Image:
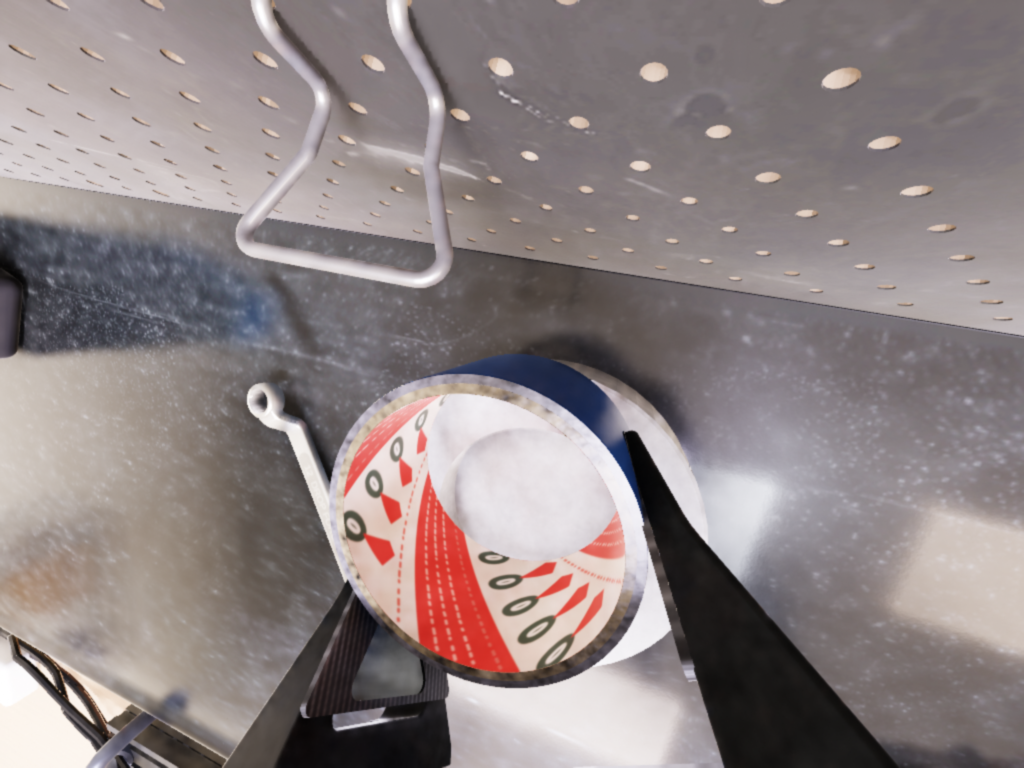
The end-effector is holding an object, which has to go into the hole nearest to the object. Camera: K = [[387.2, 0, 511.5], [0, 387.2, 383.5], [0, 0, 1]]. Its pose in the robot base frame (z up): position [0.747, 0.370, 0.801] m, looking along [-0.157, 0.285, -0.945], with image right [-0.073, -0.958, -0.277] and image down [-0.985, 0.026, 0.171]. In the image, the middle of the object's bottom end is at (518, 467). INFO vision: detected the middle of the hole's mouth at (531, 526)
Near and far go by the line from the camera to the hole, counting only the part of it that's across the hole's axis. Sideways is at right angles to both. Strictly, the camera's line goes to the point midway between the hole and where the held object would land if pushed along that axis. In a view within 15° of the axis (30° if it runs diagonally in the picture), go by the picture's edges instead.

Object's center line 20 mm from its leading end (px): (503, 491)
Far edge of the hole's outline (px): (490, 599)
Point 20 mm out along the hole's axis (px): (518, 555)
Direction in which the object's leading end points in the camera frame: [0.27, -0.17, 0.95]
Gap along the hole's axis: 13.8 mm
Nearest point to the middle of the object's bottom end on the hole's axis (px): (522, 545)
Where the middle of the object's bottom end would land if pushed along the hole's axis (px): (527, 454)
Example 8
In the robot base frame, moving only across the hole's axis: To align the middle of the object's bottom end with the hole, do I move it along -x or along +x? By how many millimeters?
31.0 mm -x
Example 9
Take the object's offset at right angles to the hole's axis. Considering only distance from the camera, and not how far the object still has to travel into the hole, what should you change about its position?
Move it farther from the camera
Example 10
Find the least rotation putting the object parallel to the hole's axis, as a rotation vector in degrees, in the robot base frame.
[0, 0, 0]
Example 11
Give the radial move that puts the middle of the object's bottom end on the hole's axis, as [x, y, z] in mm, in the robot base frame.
[-31.0, 0.7, 0.0]
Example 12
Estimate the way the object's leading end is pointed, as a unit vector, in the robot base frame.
[0.00, 0.01, -1.00]
